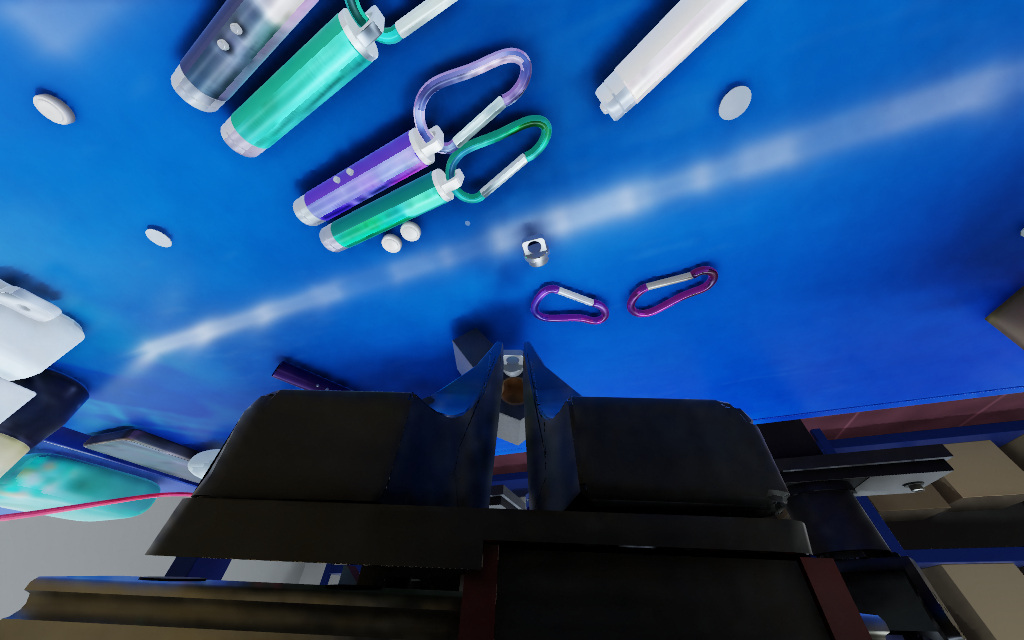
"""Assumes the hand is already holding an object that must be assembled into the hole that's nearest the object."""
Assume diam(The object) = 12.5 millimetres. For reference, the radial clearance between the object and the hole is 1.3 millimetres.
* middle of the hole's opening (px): (515, 390)
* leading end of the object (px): (512, 369)
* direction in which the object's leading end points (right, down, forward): [0.01, 0.71, 0.71]
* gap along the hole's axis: 13.4 mm
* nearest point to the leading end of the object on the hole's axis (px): (516, 376)
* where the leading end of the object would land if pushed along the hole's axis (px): (512, 383)
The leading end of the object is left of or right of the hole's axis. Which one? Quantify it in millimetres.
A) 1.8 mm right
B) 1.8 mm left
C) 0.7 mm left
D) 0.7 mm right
B
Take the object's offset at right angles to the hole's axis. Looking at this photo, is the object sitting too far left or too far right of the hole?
It's sitting too far left.
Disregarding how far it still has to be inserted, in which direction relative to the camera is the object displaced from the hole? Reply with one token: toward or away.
away
